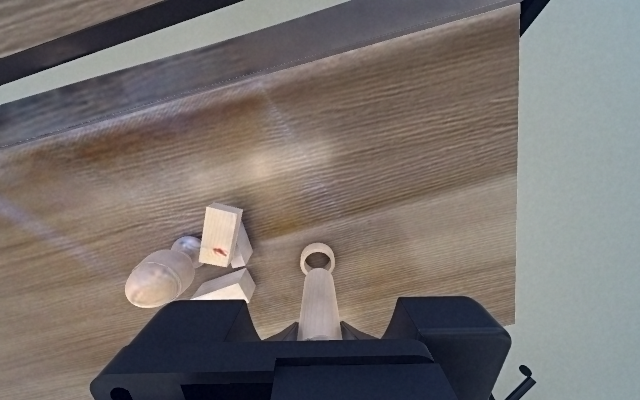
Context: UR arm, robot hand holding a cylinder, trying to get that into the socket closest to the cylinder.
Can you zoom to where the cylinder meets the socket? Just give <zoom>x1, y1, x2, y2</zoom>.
<zoom>250, 230, 420, 400</zoom>
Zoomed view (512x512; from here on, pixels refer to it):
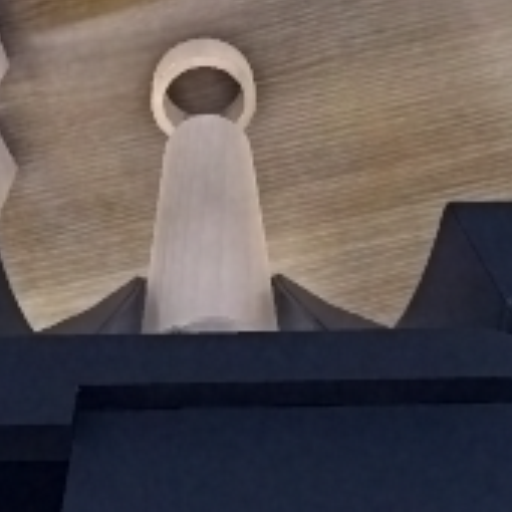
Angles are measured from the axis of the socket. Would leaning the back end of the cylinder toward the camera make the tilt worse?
Yes
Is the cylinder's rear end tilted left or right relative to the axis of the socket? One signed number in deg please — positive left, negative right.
1
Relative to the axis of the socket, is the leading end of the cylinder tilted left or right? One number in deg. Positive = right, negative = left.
1
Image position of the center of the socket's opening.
(203, 102)
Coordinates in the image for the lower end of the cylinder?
(207, 156)
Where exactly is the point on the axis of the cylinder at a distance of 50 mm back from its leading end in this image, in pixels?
(208, 251)
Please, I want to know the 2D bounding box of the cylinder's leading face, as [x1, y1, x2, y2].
[164, 114, 251, 197]
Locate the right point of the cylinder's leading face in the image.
(251, 154)
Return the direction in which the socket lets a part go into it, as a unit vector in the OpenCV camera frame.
[-0.04, -0.27, 0.96]
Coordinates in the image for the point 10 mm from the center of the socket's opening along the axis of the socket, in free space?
(204, 117)
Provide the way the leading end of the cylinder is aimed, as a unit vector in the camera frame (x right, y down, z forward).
[-0.01, -0.10, 1.00]
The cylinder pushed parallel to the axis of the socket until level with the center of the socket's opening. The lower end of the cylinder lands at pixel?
(205, 102)
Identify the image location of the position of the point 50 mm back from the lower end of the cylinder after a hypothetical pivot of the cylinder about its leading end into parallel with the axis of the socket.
(214, 280)
